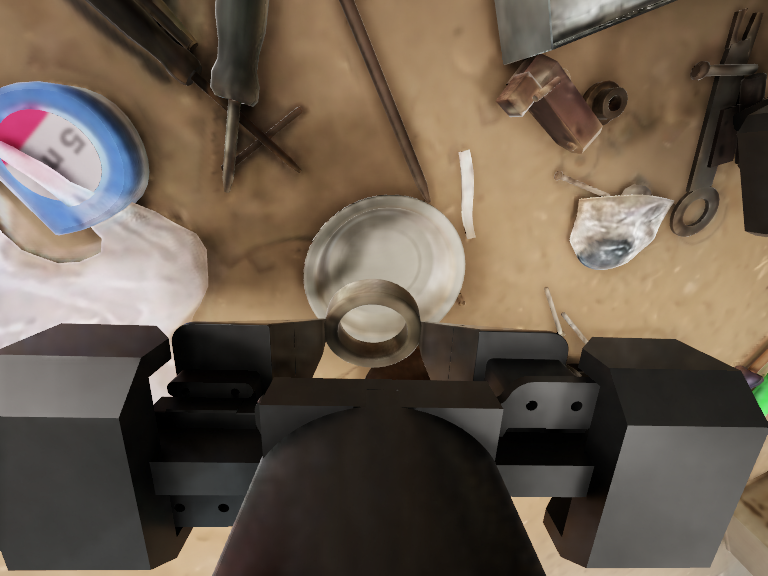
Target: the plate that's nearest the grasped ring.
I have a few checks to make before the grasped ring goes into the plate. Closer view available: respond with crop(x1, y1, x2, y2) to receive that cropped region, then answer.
crop(120, 80, 520, 480)
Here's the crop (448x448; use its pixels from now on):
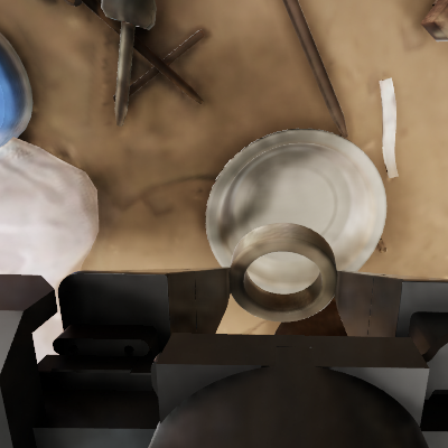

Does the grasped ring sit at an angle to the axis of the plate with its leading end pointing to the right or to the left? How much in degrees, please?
11.3° right

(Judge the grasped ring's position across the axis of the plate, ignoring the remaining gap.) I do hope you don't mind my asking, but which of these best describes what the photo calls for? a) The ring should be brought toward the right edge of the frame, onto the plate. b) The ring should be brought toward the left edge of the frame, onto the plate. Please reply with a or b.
a

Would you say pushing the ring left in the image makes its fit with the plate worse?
Yes

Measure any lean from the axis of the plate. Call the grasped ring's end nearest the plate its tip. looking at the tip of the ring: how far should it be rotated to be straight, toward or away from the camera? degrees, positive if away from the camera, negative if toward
+4.0°
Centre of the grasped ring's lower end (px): [283, 265]
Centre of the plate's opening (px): [300, 222]
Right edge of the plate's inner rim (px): [379, 192]
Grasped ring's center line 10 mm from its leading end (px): [283, 279]
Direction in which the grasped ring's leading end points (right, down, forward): [-0.02, -0.55, 0.83]
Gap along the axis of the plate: 37.9 mm
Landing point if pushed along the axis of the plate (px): [273, 231]
